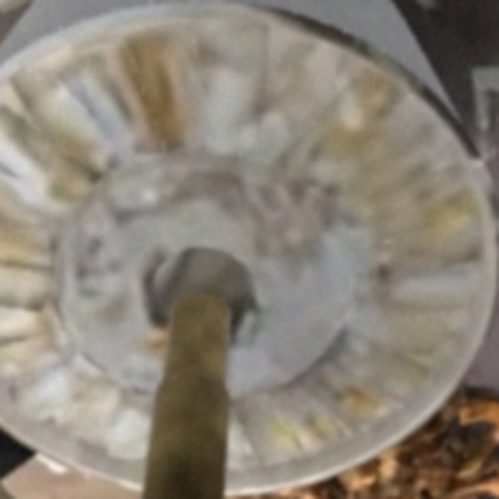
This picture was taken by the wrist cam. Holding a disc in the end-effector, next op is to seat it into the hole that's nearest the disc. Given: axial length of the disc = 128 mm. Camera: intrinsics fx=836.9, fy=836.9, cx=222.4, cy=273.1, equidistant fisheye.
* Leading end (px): (200, 312)
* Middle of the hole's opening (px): (202, 296)
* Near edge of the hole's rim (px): (205, 248)
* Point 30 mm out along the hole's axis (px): (196, 392)
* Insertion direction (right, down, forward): [0.02, -0.58, 0.82]
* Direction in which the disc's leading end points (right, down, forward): [0.06, -0.74, 0.67]
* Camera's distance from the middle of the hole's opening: 18.2 cm
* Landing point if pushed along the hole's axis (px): (201, 306)
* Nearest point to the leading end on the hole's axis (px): (202, 302)
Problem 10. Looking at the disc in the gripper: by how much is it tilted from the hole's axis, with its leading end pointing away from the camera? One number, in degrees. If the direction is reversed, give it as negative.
-13
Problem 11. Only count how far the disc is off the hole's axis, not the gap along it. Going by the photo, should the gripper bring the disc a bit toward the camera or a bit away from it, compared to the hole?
A bit toward the camera, 2.6 mm.
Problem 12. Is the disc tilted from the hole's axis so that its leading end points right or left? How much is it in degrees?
2° right
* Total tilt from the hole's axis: 13°
